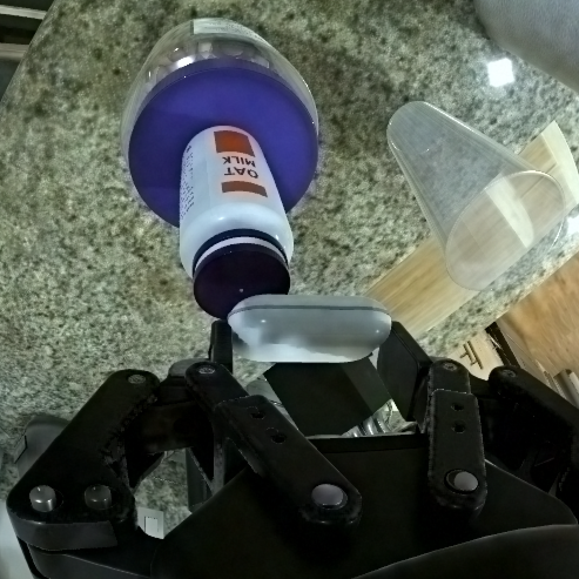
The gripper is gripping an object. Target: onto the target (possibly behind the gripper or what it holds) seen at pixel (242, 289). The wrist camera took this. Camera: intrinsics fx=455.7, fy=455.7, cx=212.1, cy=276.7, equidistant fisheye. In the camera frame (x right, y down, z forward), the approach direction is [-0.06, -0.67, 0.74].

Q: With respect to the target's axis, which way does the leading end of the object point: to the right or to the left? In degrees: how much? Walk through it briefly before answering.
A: Leading end at [306, 307]
10 mm back along its center line: [307, 333]
If it were straight, that would be at [312, 327]
The difference has a component of 5.4 px to the left
At about 2.7 px/mm, that's 5.4 / 2.7 = 2.0 mm
Its tail end leans asin(2.0 / 10) = 12° that way, so its leading end points to the right
Answer: Right, 12 deg

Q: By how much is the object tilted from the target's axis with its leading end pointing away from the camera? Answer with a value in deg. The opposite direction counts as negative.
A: -25

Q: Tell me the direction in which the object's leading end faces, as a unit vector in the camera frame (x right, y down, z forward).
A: [0.04, -0.93, 0.37]

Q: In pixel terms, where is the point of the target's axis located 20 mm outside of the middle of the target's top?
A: [248, 327]

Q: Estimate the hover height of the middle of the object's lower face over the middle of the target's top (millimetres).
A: 12.5 mm

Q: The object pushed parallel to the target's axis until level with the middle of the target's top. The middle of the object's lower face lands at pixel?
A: [300, 285]
